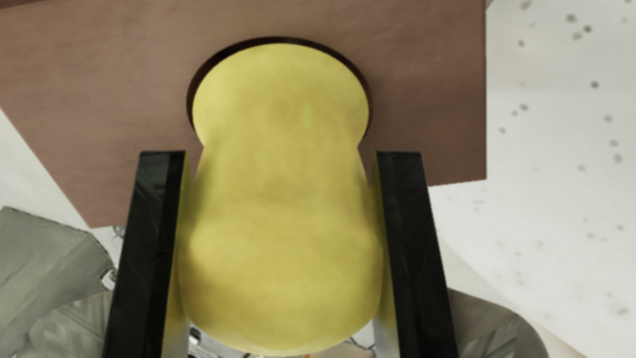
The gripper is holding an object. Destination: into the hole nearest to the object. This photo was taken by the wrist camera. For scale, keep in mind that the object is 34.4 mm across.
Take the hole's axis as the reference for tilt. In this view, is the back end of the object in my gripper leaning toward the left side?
No
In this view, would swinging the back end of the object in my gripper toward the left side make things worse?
No
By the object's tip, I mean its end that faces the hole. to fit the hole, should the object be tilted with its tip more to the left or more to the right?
right
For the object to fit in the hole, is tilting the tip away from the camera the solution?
No
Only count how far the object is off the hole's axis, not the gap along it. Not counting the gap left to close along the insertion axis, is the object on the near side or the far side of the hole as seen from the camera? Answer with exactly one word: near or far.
near
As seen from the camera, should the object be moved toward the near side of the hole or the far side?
far
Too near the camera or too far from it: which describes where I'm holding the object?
Too near the camera.
